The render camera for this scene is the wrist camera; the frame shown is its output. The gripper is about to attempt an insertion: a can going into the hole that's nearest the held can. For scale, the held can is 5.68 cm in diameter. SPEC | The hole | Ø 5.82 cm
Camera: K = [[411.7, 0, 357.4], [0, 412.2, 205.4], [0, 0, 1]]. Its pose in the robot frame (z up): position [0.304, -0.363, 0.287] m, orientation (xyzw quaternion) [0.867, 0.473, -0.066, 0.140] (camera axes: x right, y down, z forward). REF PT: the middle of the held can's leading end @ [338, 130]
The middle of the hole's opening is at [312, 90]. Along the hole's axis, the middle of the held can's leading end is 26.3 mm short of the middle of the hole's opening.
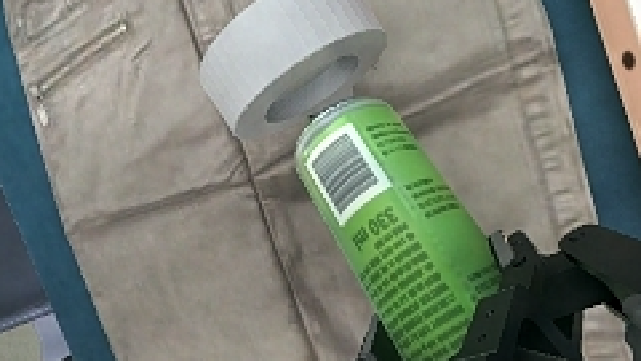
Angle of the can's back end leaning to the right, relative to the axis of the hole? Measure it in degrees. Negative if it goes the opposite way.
0
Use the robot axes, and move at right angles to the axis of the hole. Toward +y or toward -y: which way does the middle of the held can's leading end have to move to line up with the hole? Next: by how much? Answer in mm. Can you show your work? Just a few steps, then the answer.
Move to the right ≈ -0.1 mm, along [0.00, 0.97, -0.25]
Move further from the camera ≈ 7.5 mm, along [0.00, -0.25, -0.97]
y: -0.1 × 0.97 + 7.5 × -0.25 = -2.0 mm
Answer: -y, 2.0 mm
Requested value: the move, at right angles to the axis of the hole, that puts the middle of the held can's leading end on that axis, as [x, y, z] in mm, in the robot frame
[0.0, -1.9, -7.3]
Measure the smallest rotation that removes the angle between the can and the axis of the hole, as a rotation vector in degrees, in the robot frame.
[0, 23, -6]
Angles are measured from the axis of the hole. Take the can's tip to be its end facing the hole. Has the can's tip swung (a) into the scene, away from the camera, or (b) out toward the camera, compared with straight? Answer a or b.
a
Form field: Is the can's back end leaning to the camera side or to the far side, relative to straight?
The back end leans 23° to the camera side.
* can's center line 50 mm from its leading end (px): [388, 208]
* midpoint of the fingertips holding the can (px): [448, 292]
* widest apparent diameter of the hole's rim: 111 px
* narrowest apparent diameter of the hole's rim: 31 px
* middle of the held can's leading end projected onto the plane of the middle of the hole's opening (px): [310, 87]
